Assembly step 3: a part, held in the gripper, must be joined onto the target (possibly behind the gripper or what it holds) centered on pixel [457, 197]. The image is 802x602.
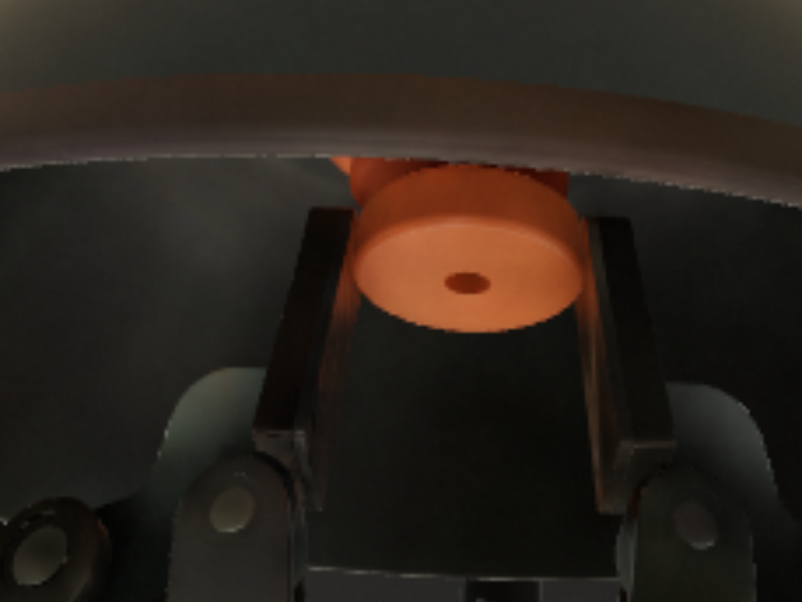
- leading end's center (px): (469, 225)
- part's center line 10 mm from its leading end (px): (467, 282)
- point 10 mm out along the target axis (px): (454, 254)
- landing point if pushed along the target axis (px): (470, 205)
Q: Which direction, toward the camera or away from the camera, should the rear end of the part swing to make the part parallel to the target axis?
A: away
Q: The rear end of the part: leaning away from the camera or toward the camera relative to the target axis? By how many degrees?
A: toward, 4 degrees
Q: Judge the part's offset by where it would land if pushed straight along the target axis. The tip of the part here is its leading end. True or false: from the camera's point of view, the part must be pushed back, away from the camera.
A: False
